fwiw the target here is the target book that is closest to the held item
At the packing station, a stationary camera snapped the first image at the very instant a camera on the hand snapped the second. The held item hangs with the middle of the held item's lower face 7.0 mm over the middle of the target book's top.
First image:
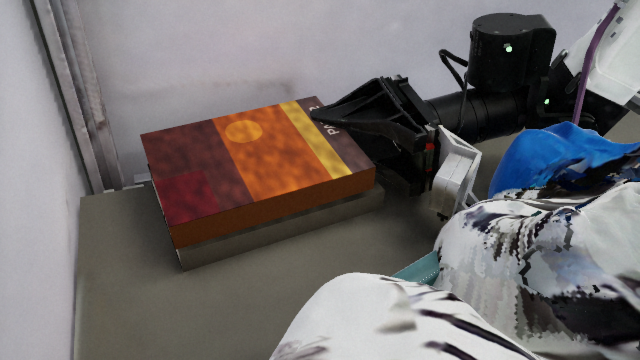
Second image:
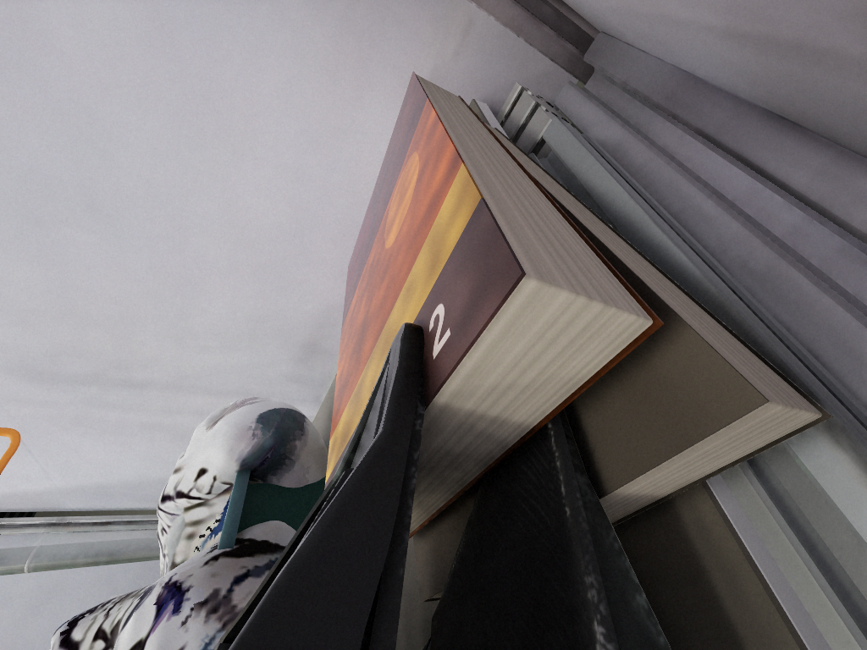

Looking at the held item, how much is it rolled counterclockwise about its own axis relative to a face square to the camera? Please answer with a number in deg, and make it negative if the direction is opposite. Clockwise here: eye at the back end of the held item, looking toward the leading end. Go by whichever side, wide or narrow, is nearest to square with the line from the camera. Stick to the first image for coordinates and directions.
17
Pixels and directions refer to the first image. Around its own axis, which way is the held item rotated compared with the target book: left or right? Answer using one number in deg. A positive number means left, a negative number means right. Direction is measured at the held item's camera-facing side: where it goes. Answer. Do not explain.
1
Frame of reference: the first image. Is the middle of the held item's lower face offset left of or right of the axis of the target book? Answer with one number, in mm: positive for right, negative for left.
-8
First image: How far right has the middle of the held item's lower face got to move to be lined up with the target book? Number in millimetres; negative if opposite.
8
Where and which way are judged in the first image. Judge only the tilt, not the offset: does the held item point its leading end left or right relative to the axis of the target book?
right
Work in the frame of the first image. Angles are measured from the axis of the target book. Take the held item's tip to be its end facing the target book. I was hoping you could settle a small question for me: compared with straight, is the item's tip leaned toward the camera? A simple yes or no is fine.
No
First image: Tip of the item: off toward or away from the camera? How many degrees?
Away, 2°
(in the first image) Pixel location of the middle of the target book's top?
(265, 177)
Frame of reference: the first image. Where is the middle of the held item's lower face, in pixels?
(257, 172)
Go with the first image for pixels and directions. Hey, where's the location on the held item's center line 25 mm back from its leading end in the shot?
(255, 152)
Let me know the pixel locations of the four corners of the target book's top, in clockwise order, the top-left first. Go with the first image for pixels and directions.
(146, 163), (325, 123), (386, 190), (179, 254)
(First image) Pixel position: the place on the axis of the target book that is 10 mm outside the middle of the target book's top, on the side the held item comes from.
(265, 169)
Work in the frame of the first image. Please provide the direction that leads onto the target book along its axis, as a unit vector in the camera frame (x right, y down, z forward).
[-0.06, 0.77, 0.64]
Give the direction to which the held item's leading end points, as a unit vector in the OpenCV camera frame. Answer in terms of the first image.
[-0.04, 0.75, 0.66]
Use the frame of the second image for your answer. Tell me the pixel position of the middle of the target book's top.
(445, 301)
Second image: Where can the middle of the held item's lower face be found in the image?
(431, 284)
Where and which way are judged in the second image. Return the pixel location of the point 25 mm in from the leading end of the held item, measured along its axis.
(381, 269)
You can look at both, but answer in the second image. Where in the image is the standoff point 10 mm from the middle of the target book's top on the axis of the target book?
(426, 295)
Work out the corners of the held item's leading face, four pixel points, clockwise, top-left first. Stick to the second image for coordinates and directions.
(459, 95), (663, 323), (391, 555), (383, 276)
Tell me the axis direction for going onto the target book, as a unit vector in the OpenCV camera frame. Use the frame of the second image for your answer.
[0.89, 0.21, 0.41]
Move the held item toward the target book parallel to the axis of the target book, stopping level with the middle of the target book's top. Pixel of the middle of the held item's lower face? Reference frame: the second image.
(444, 288)
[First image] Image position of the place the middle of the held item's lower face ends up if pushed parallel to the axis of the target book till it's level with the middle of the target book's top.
(257, 177)
